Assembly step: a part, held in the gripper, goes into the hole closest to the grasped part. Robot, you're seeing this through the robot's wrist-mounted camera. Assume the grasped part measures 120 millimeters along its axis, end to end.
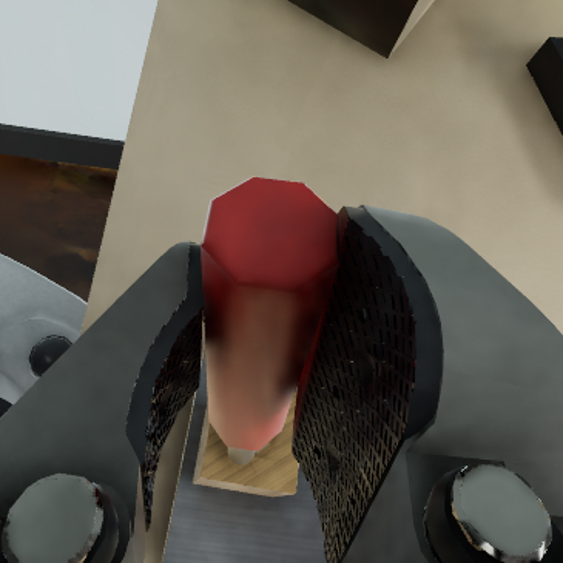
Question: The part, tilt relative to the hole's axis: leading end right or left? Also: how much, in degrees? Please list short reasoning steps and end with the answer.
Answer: Leading end at [241, 450]
50 mm back along its center line: [248, 398]
If it were straight, that would be at [273, 428]
The difference has a component of 24.2 px left
At about 4.23 px/mm, that's 24.2 / 4.23 = 5.7 mm
Its back end leans asin(5.7 / 50) = 7° that way, so its leading end points right
Final answer: right, 7°
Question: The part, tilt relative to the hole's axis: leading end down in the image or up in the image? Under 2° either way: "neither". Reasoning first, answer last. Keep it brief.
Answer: Leading end at [241, 450]
50 mm back along its center line: [248, 398]
If it were straight, that would be at [273, 428]
The difference has a component of 29.5 px up in the image
At about 4.61 px/mm, that's 29.5 / 4.61 = 6.4 mm
Its back end leans asin(6.4 / 50) = 7° that way, so its leading end points down in the image
Final answer: down
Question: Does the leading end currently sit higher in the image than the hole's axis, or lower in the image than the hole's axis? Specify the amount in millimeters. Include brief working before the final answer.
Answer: Leading end at [241, 450], hole at [255, 432]
Gap along the axis ≈ 1.9 mm
Pushed straight in, it lands at [240, 451]
Its miss has a component of 18.5 px down in the image
Scale that way ≈ 3.48 px/mm
Offset = 18.5 / 3.48 = 5.3 mm
Final answer: lower, 5.3 mm
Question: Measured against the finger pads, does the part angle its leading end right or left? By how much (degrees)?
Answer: right, 1°
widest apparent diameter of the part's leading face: 30 px
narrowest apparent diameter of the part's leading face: 27 px
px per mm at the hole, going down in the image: 3.4
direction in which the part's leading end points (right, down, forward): [-0.07, 0.63, 0.77]
